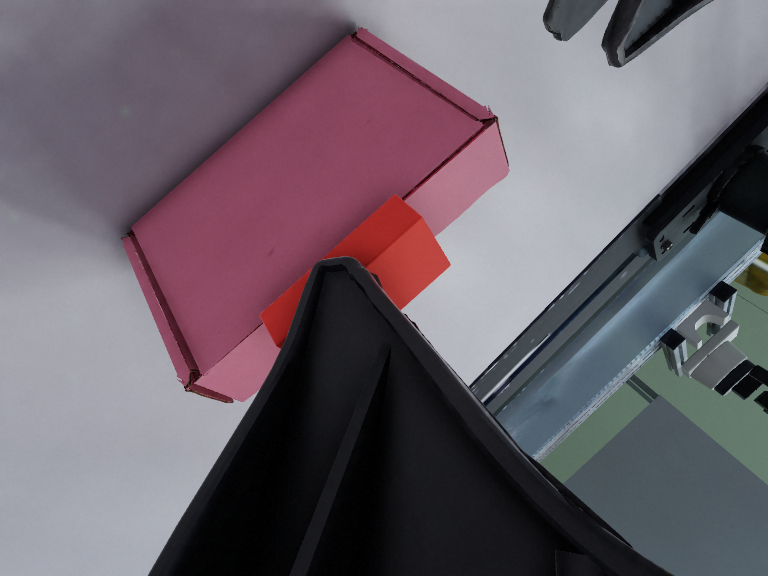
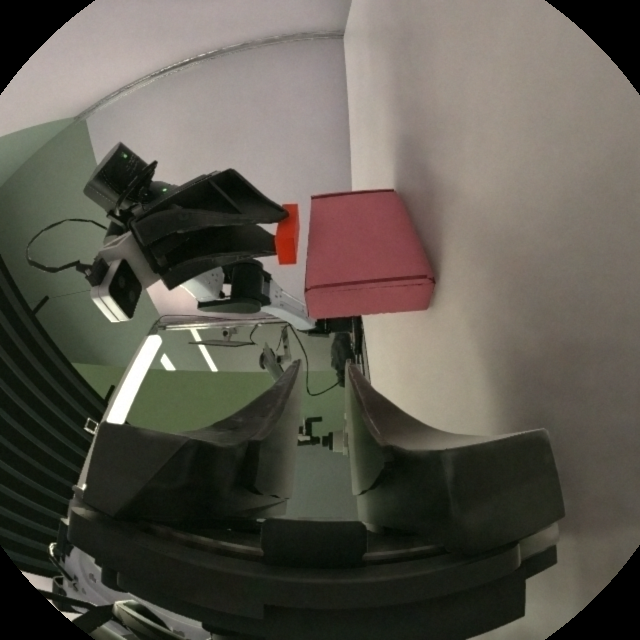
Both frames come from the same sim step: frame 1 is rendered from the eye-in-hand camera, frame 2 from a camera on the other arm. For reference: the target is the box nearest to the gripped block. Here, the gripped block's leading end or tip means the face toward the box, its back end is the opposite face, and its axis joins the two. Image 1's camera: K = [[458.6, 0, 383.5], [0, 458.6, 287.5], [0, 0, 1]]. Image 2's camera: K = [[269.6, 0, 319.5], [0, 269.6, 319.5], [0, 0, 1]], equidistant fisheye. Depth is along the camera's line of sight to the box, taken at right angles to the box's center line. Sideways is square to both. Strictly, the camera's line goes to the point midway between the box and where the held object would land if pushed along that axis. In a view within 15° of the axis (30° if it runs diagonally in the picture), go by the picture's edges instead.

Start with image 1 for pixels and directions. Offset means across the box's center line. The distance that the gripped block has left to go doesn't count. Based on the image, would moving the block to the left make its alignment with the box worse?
Yes
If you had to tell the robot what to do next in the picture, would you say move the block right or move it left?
I'd say move it right.
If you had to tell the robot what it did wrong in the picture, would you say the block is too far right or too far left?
I'd say it's too far left.
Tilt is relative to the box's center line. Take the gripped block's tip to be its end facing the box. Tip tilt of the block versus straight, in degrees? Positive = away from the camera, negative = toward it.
+3.3°
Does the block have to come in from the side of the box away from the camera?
No
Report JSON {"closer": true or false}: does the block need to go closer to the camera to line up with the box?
{"closer": false}
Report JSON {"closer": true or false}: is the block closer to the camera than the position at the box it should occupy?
{"closer": true}
